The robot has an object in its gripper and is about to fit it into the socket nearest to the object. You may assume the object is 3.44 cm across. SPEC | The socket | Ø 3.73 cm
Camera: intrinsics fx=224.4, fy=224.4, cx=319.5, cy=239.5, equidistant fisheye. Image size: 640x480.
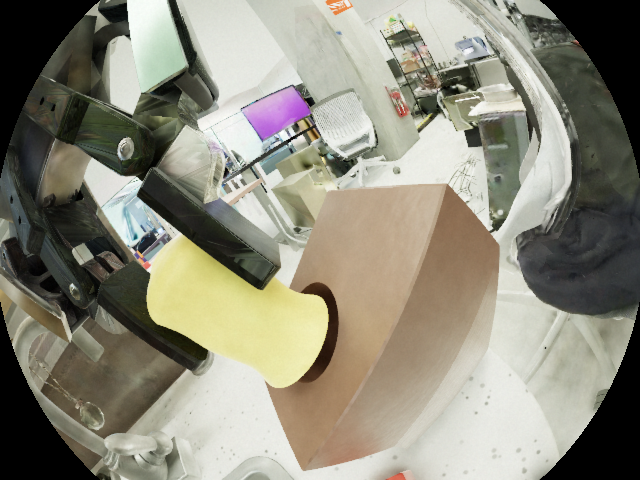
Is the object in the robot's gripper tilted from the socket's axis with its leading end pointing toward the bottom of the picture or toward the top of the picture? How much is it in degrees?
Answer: down, 16°
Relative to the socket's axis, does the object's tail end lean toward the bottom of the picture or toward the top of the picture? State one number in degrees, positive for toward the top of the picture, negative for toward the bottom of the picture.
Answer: +16
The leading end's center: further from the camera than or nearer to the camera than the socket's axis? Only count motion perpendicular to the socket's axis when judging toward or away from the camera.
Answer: nearer
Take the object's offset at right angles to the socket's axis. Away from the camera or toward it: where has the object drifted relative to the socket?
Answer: Toward it
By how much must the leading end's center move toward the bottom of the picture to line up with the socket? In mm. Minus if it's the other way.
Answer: -3.6
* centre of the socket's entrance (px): (306, 331)
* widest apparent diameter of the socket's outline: 102 px
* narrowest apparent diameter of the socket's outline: 52 px
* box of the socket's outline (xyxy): [283, 282, 338, 383]
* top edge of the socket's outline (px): (314, 282)
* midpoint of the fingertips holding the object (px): (236, 312)
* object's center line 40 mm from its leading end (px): (184, 273)
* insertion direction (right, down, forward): [0.83, 0.34, 0.44]
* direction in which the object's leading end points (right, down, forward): [0.73, 0.59, 0.35]
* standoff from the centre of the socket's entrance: 6.3 mm
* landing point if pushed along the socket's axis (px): (309, 342)
